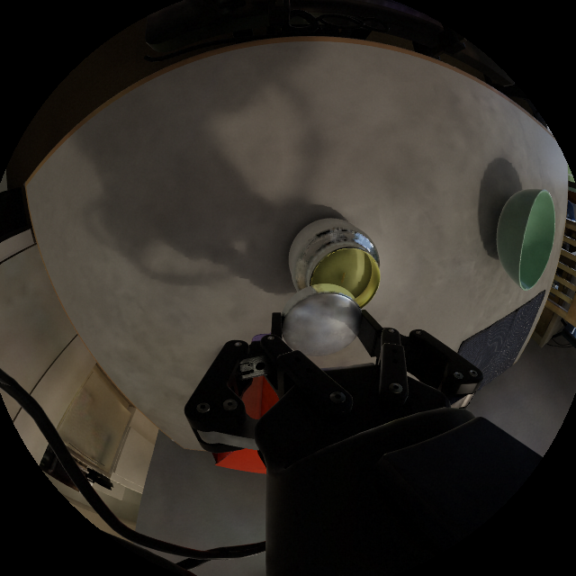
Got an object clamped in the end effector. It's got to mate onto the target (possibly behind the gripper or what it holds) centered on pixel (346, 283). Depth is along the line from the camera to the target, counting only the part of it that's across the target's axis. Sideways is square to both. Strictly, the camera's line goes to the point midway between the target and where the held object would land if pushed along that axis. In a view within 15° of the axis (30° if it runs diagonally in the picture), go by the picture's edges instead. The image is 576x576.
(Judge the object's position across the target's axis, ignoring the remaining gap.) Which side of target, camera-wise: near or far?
Far.
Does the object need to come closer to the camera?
Yes.
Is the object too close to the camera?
No.
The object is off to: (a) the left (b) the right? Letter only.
a
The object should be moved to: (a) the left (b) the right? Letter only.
b
